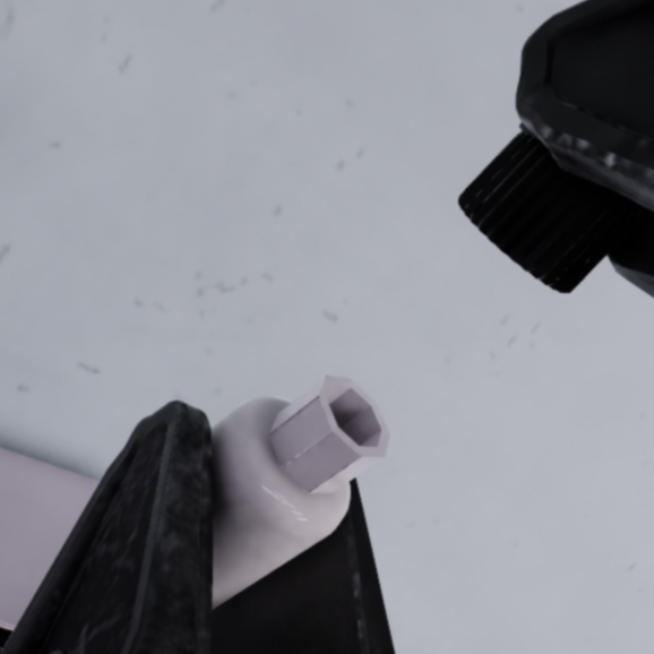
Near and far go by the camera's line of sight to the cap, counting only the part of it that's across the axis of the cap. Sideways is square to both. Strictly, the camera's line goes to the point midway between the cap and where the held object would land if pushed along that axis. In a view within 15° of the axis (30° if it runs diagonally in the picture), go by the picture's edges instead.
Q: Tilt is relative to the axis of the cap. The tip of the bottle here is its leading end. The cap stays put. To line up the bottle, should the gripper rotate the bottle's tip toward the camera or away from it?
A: Rotate the tip 10° away from the camera.
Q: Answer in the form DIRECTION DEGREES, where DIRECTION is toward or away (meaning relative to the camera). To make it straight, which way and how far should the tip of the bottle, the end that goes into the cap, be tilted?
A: away 10
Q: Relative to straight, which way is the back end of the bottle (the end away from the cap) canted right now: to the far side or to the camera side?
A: Far side
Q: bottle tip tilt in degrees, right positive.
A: 8
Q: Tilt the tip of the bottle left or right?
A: Left
